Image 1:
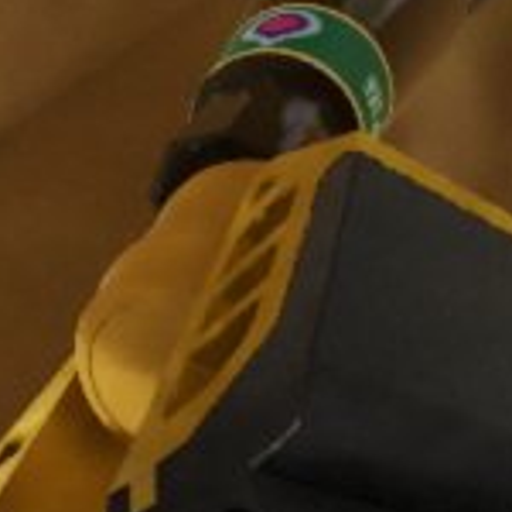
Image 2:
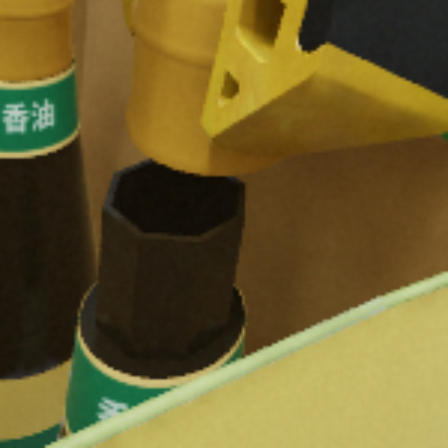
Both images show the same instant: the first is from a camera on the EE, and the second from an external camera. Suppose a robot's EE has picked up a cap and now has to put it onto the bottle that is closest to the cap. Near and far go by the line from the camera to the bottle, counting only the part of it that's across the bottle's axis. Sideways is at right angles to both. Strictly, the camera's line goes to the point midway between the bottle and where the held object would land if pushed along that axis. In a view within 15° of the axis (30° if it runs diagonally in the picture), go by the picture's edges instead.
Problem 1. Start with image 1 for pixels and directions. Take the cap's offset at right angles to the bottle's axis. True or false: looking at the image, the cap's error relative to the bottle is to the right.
True
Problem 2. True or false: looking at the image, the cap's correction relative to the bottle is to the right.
False
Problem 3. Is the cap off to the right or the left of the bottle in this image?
The right
